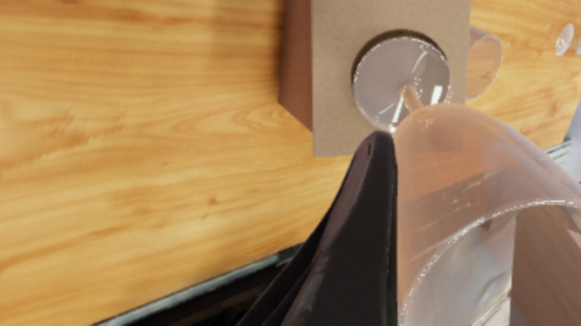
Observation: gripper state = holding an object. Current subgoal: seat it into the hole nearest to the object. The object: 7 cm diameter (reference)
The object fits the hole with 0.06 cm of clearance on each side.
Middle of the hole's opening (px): (401,78)
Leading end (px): (404,85)
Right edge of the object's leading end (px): (452,83)
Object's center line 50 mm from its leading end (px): (414,104)
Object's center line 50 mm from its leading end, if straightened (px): (413,105)
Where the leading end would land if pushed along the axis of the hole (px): (403,84)
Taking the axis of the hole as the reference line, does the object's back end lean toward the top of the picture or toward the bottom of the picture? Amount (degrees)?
Up, 1°
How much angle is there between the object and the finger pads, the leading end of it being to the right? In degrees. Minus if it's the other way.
1
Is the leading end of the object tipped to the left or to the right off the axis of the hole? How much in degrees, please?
0°
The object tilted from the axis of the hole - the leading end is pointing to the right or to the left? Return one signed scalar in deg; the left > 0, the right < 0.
0
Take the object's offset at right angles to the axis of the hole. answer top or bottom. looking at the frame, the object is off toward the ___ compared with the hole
bottom
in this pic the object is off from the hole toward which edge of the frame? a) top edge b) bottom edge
b
